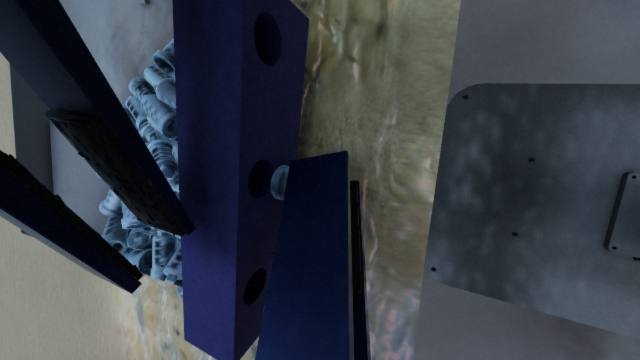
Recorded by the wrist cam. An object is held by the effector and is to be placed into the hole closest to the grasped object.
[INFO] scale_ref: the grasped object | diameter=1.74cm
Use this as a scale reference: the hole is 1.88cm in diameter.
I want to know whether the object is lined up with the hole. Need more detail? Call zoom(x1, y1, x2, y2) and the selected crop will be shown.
zoom(210, 120, 310, 220)
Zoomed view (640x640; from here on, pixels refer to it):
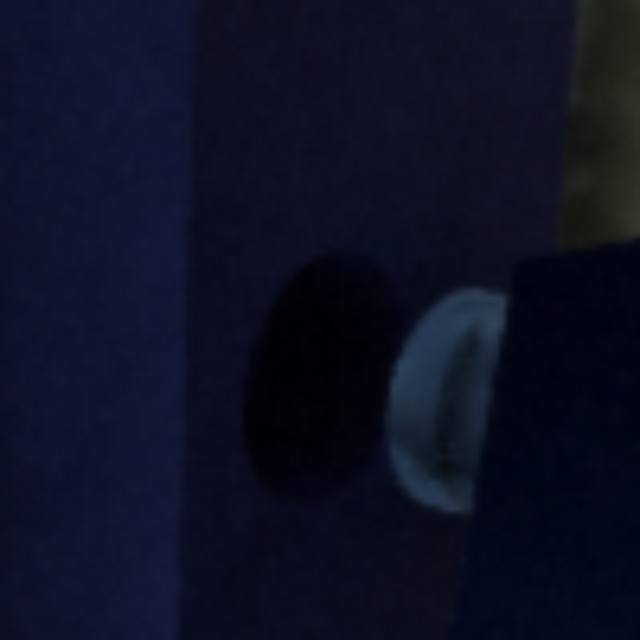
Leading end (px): (455, 397)
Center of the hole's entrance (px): (329, 379)
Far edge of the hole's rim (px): (397, 395)
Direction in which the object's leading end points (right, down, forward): [-0.88, -0.18, 0.44]
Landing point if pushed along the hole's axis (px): (422, 389)
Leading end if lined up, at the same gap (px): (364, 387)
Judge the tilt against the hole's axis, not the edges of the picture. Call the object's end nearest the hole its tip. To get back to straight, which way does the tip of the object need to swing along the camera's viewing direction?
Toward the camera
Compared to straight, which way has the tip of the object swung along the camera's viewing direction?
Away from the camera
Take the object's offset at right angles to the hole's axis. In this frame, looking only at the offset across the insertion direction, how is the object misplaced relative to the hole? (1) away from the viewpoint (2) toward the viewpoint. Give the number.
1
